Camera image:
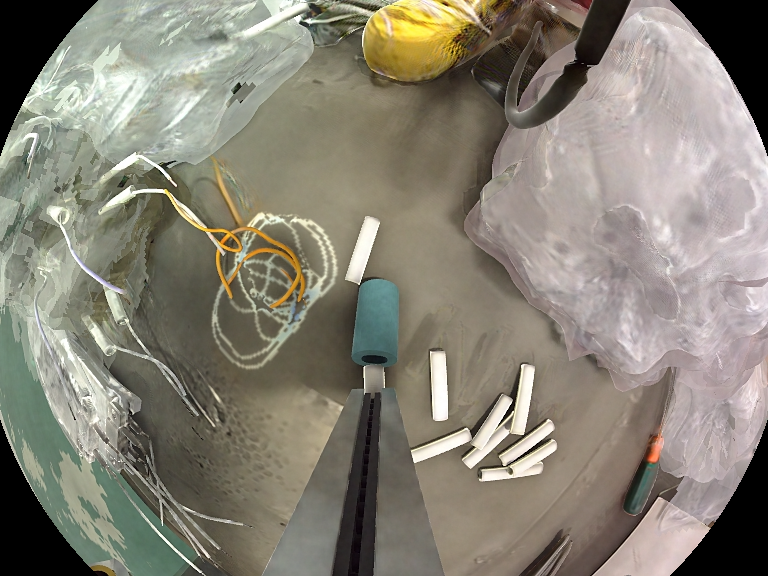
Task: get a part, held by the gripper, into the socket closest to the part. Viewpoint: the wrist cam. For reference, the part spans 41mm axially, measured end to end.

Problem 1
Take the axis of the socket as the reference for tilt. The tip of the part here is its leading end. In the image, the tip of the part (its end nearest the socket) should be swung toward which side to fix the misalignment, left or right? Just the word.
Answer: right
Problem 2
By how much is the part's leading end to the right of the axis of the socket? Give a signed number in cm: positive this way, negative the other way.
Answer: -0.01
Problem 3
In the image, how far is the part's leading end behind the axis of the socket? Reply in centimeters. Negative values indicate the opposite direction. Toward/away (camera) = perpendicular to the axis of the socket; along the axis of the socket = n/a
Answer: -0.15
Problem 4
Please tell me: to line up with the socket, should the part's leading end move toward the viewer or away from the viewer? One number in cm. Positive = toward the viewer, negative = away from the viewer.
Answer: -0.15
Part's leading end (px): [373, 366]
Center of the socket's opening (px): [374, 359]
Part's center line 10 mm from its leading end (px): [374, 391]
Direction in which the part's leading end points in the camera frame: [-0.05, -0.85, 0.52]
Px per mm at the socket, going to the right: 2.5
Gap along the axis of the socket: 0.35 cm
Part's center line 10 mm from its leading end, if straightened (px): [372, 390]
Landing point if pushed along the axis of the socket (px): [374, 358]
